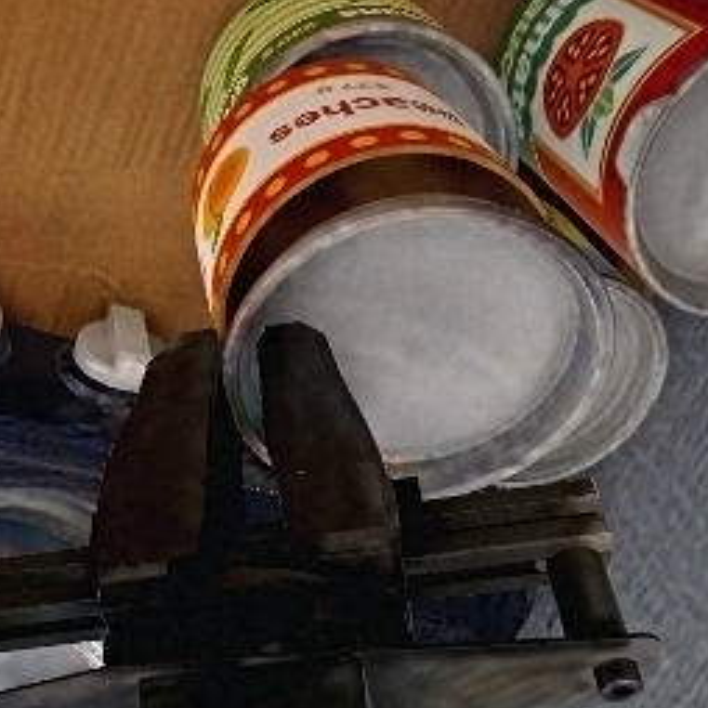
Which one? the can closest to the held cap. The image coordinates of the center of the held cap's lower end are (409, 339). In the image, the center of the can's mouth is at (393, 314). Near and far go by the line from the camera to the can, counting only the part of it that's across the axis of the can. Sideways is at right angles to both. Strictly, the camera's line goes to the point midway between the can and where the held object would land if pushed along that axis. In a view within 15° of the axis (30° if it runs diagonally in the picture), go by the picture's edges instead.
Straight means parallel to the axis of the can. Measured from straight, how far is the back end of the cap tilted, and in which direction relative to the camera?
5°, away from the camera
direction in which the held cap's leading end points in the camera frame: [-0.04, -0.66, 0.75]
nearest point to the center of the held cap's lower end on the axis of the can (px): (406, 339)
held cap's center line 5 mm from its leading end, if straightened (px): (417, 354)
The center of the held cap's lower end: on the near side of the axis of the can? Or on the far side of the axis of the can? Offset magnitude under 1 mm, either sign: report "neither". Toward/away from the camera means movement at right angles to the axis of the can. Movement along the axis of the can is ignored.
neither
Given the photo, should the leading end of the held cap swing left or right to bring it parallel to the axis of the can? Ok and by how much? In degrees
9 deg left
